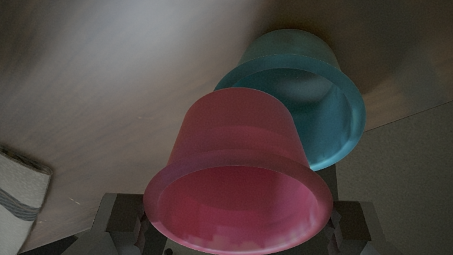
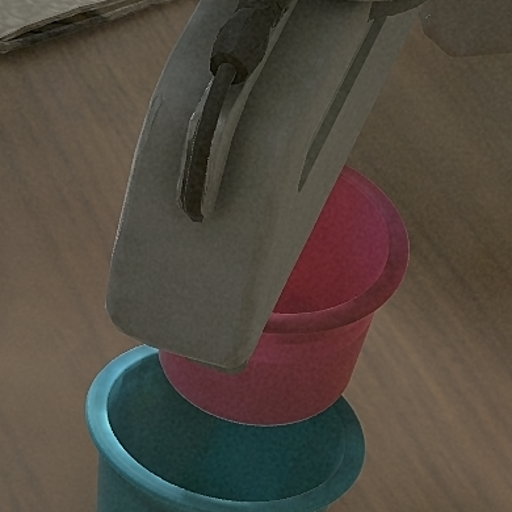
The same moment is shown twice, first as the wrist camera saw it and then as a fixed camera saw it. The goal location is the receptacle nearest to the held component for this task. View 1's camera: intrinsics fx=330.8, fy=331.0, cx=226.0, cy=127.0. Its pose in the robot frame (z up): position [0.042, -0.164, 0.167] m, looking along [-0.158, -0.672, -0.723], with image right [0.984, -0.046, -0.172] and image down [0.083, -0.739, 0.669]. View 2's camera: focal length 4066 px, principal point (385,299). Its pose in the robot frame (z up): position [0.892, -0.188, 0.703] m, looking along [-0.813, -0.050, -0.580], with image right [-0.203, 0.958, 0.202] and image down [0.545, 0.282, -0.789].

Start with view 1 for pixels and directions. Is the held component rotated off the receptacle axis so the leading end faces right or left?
Left
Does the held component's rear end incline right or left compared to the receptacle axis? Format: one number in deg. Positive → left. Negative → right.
-8
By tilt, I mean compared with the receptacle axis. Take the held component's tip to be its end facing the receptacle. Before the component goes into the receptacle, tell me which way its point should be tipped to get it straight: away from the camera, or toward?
Away
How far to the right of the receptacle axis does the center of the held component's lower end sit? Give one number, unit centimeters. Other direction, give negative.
-2.1
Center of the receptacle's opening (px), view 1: (283,125)
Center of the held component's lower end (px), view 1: (238,129)
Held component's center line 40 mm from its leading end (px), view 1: (237,202)
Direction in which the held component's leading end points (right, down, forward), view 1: [0.03, -0.70, 0.71]
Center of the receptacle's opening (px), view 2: (227,421)
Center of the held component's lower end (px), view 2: (255,358)
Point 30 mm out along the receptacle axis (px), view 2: (248,332)
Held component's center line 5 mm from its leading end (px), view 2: (257,344)
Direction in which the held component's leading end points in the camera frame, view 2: [-0.13, 0.72, 0.68]
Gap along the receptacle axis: 0.7 cm
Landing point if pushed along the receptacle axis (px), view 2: (250,378)
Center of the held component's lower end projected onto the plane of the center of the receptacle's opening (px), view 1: (240,120)
